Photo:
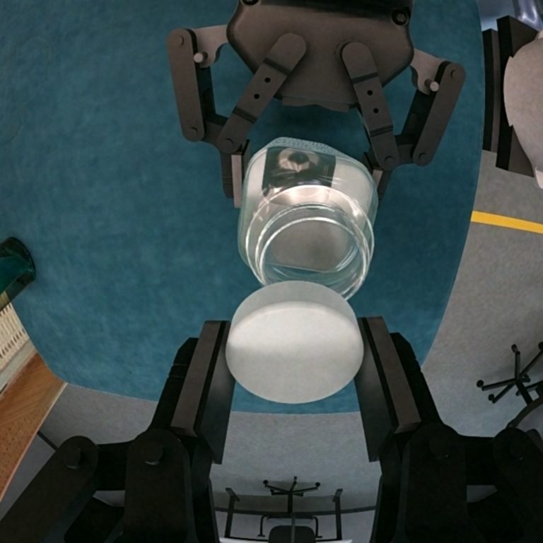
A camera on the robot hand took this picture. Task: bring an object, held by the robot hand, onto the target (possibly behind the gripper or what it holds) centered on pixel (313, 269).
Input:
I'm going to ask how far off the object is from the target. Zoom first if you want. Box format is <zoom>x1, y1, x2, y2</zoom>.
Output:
<zoom>170, 150, 450, 430</zoom>
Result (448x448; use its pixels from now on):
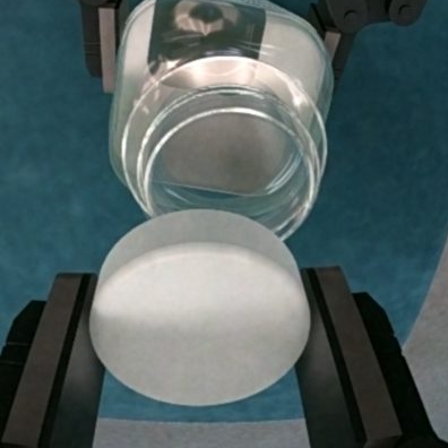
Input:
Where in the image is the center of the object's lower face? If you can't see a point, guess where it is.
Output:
x=199, y=298
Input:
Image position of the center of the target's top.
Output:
x=230, y=190
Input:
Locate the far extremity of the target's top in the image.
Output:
x=233, y=260
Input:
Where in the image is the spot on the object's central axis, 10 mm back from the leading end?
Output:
x=200, y=334
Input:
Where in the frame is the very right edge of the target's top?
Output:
x=316, y=184
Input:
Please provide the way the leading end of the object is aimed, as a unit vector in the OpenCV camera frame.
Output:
[0.05, -0.43, 0.90]
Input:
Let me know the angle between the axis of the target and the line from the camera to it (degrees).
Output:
29.4°
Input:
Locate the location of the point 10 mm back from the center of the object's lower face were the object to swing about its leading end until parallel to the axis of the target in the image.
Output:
x=199, y=337
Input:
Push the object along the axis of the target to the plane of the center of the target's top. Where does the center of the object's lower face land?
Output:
x=199, y=270
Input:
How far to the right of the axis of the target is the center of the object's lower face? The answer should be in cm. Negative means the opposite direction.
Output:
-0.7
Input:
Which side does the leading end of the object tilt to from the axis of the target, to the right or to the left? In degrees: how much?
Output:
Left, 0.8°
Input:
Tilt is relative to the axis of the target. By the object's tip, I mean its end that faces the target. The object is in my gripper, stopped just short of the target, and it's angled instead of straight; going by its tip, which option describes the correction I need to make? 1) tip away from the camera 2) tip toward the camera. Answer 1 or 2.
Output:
2
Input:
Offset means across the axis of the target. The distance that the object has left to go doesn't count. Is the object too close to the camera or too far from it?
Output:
Too far
